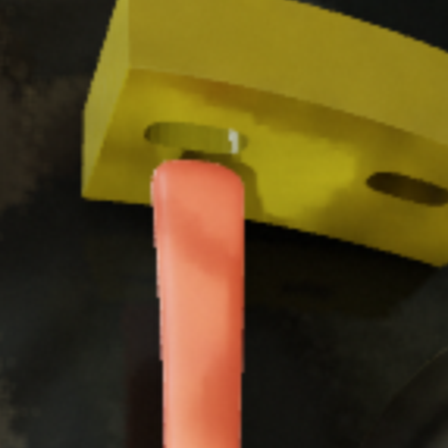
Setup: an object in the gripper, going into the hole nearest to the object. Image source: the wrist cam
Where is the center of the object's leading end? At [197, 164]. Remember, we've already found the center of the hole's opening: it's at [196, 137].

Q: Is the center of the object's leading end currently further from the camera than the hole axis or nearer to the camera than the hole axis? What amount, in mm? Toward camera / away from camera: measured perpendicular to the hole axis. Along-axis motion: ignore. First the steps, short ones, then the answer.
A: Leading end at [197, 164], hole at [196, 137]
Gap along the axis ≈ 9.3 mm
Pushed straight in, it lands at [196, 132]
Its miss has a component of 5.3 px nearer to the camera
Scale that way ≈ 2.16 px/mm
Offset = 5.3 / 2.16 = 2.5 mm
Final answer: 2.5 mm nearer
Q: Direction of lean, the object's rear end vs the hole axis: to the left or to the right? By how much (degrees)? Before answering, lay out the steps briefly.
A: Leading end at [197, 164]
50 mm back along its center line: [201, 371]
If it were straight, that would be at [199, 368]
The difference has a component of 2.9 px to the right
At about 4.82 px/mm, that's 2.9 / 4.82 = 0.6 mm
Its rear end leans asin(0.6 / 50) = 1° that way, so its leading end points to the left
Final answer: 1° right
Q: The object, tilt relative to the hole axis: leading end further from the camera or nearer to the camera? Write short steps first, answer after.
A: If it were straight, the object would be seen about 60° from end-on
It's seen about 63° from end-on
Its rear end leans 63 - 60 = 3° further from the camera, so its leading end points nearer to the camera
Final answer: nearer
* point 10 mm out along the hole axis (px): [197, 172]
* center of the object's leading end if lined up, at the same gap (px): [197, 169]
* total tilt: 3°
